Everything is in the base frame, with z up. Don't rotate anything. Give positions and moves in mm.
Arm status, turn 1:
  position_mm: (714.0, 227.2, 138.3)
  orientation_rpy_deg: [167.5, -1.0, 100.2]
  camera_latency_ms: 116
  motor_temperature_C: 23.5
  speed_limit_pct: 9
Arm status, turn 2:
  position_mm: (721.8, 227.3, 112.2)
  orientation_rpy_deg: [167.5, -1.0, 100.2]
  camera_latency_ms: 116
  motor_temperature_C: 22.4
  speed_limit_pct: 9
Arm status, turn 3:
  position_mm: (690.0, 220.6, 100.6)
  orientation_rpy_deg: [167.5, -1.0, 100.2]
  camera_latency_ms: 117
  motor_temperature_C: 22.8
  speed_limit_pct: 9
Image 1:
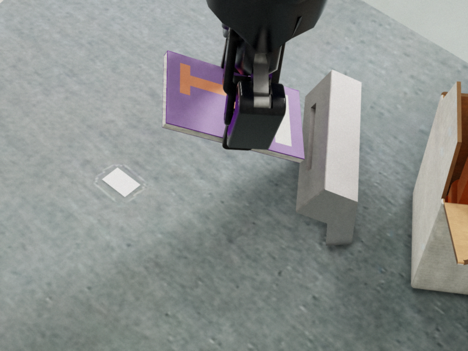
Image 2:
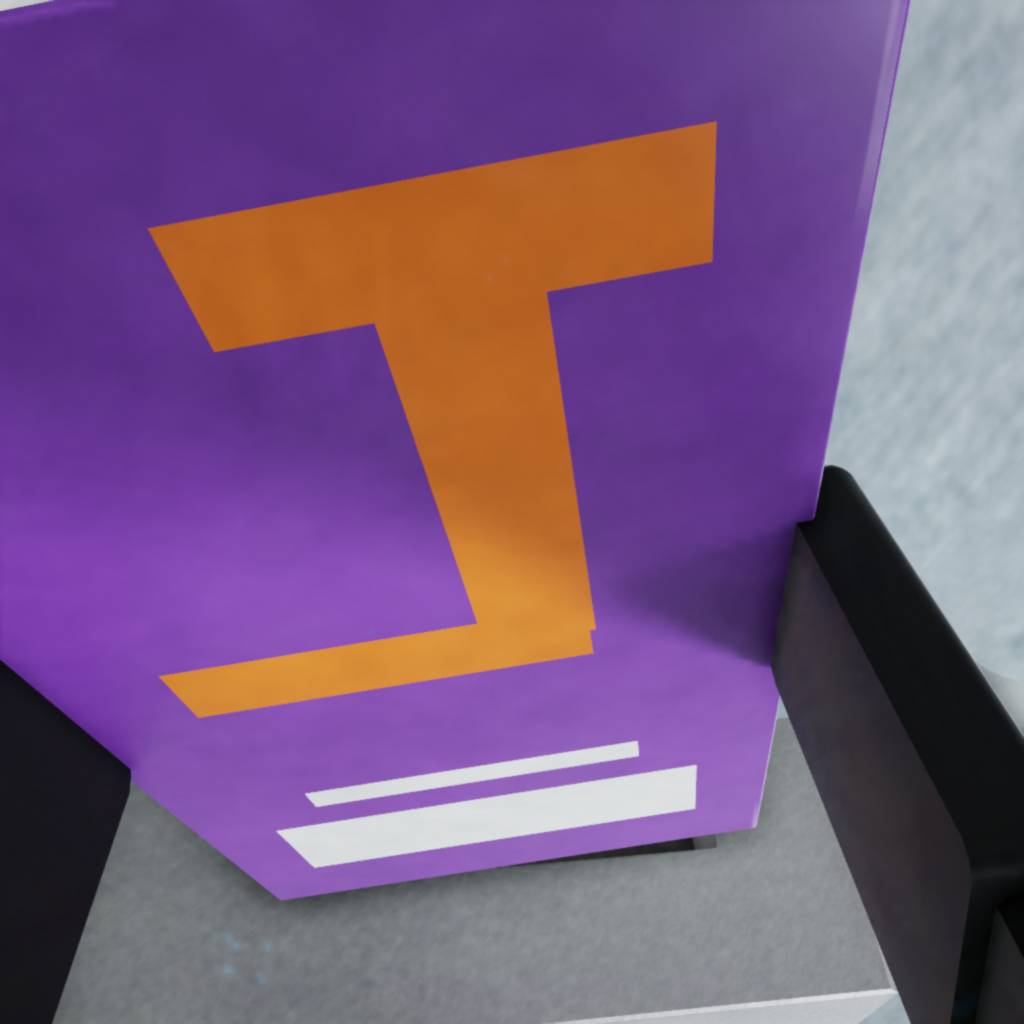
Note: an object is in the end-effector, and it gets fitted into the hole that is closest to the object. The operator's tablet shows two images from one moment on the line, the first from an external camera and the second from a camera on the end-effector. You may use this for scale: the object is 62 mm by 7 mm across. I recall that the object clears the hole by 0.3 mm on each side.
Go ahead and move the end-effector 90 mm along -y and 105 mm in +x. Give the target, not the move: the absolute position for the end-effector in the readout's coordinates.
(795.0, 130.6, 100.6)

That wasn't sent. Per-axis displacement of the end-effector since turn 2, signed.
(-31.8, -6.7, -11.6)
